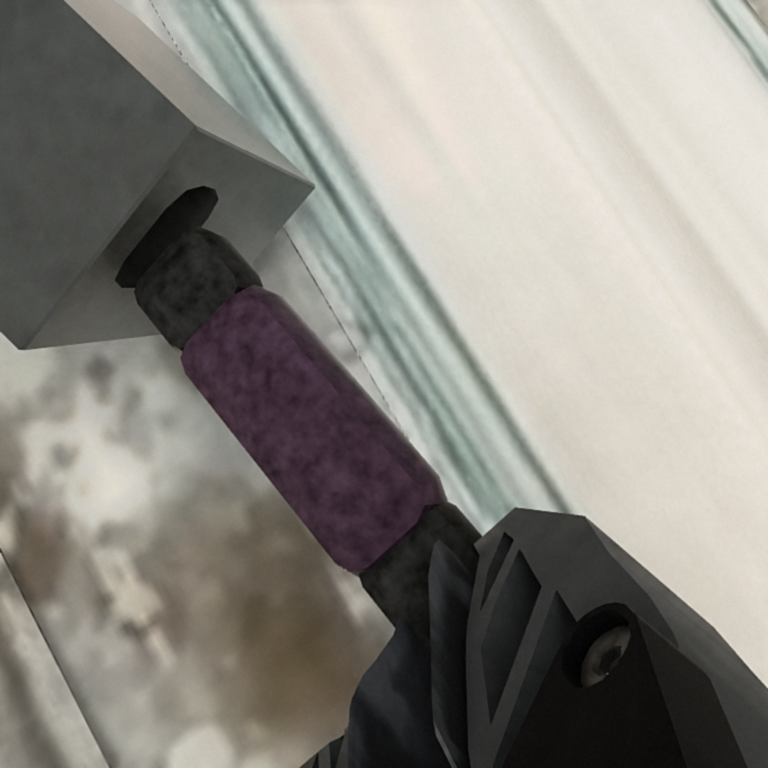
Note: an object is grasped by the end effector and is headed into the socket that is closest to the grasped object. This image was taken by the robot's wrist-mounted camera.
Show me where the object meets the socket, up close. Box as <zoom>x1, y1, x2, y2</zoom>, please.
<zoom>10, 90, 470, 550</zoom>
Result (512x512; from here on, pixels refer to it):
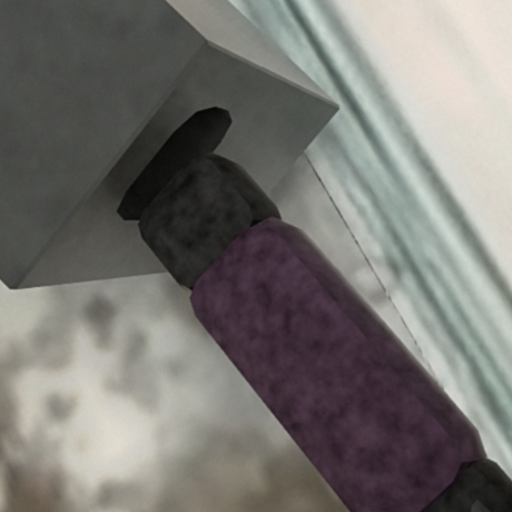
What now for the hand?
Swing the object's back end 6° up in the image and 11° away from the camera, pivoting on its leading end. Shift the object 2.0 mm up in the image and 2.4 mm toward the camera. Then push it straight in.
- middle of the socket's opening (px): (176, 165)
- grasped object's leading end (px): (179, 186)
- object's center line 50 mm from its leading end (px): (387, 440)
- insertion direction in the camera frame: [-0.72, -0.69, 0.05]
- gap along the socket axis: 1.8 mm
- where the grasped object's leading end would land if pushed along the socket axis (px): (171, 178)
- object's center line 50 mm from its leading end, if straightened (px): (418, 417)
